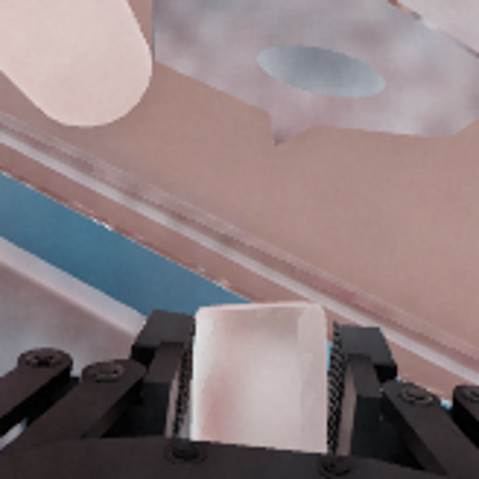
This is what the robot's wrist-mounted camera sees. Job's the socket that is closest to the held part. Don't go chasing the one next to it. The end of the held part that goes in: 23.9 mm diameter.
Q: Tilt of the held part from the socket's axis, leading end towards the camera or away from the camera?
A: towards
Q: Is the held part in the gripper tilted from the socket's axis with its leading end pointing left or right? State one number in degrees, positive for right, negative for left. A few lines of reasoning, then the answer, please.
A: Leading end at [259, 305]
20 mm back along its center line: [260, 428]
If it were straight, that would be at [231, 427]
The difference has a component of 28.0 px right
At about 5.75 px/mm, that's 28.0 / 5.75 = 4.9 mm
Its tail end leans asin(4.9 / 20) = 14° that way, so its leading end points left
Answer: -14
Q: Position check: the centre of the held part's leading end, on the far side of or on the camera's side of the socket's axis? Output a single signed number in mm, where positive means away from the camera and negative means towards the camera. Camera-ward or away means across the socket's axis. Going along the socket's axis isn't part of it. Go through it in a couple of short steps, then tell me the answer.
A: Leading end at [259, 305], socket at [320, 73]
Gap along the axis ≈ 41.9 mm
Pushed straight in, it lands at [307, 94]
Its miss has a component of 24.0 px away from the camera
Scale that way ≈ 1.66 px/mm
Offset = 24.0 / 1.66 = 14.5 mm
Answer: 14.5
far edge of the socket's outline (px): [315, 93]
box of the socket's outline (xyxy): [256, 44, 385, 97]
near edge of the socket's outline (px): [326, 48]
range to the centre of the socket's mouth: 13.7 cm
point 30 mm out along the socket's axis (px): [285, 232]
